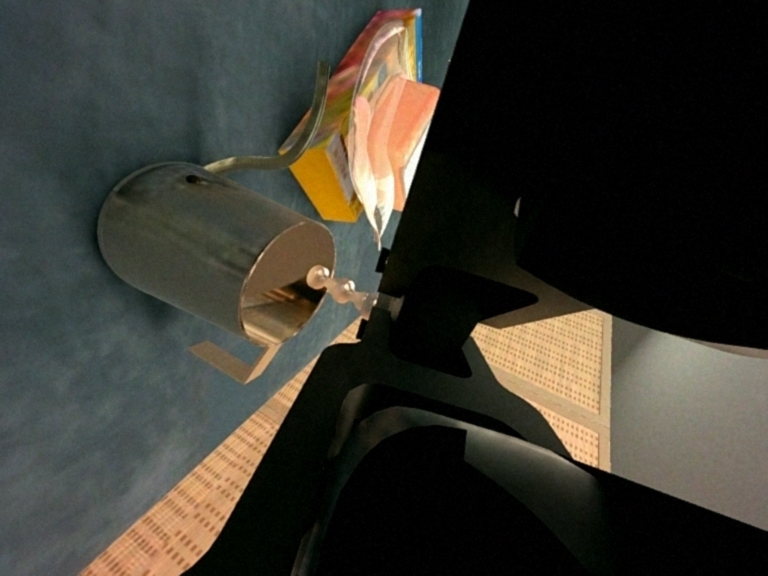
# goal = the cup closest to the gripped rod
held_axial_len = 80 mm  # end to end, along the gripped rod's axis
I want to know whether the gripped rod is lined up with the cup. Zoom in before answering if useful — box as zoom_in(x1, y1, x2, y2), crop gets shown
zoom_in(100, 90, 410, 400)
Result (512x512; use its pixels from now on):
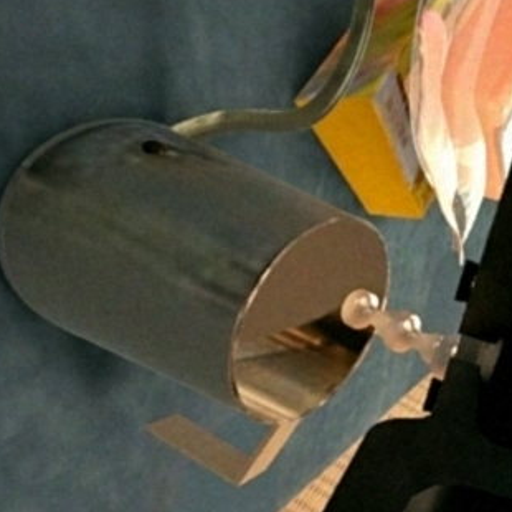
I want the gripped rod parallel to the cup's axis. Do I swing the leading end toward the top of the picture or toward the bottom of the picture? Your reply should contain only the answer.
down
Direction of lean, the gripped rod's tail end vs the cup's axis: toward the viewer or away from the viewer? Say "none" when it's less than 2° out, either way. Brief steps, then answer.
If it were straight, the gripped rod would be seen about 60° from end-on
It's seen about 53° from end-on
Its tail end leans 60 - 53 = 7° toward the viewer, so its leading end points away from the viewer
Answer: toward
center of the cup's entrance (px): (326, 323)
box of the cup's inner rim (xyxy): [236, 221, 387, 420]
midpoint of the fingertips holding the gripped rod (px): (491, 396)
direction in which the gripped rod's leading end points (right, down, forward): [-0.83, -0.41, 0.39]
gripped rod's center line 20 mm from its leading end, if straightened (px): (412, 332)
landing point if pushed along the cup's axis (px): (339, 298)
